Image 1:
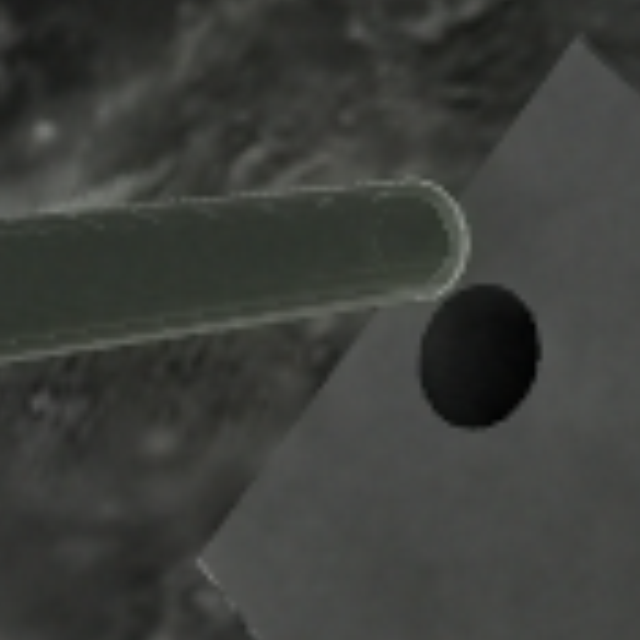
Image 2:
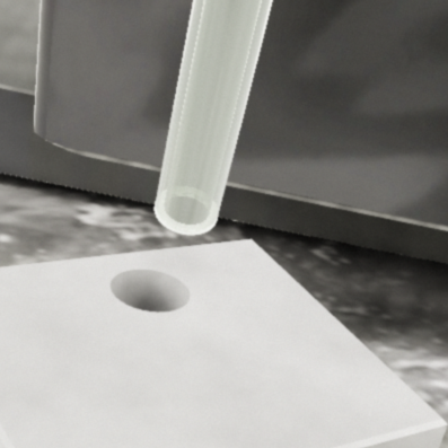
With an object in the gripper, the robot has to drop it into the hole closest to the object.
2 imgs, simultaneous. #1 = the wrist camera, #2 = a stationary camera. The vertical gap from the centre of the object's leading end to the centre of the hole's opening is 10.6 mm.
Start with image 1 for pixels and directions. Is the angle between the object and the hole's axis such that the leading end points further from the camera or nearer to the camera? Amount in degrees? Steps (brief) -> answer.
Leading end at (415, 239)
30 mm back along its center line: (200, 265)
If it were straight, that would be at (165, 156)
The difference has a component of 52.8 px nearer to the camera
At about 9.77 px/mm, that's 52.8 / 9.77 = 5.4 mm
Its rear end leans asin(5.4 / 30) = 10° that way, so its leading end points further from the camera
Answer: Further, 10°

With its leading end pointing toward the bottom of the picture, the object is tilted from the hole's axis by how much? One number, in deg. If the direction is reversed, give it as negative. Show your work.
Leading end at (415, 239)
30 mm back along its center line: (200, 265)
If it were straight, that would be at (165, 156)
The difference has a component of 93.7 px toward the bottom of the picture
At about 13.61 px/mm, that's 93.7 / 13.61 = 6.9 mm
Its rear end leans asin(6.9 / 30) = 13° that way, so its leading end points toward the top of the picture
Answer: -13

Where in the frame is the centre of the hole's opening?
(478, 356)

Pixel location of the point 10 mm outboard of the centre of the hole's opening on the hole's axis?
(403, 334)

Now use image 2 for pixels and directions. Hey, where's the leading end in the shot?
(186, 212)

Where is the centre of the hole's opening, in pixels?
(150, 290)

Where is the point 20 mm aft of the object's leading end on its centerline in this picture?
(208, 108)

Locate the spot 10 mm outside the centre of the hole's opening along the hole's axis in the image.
(160, 232)

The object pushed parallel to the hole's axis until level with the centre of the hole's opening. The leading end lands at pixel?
(175, 271)

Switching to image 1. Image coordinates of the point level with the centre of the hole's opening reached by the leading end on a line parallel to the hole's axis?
(493, 265)

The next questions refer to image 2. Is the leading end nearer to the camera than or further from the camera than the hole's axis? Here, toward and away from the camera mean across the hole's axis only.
Further
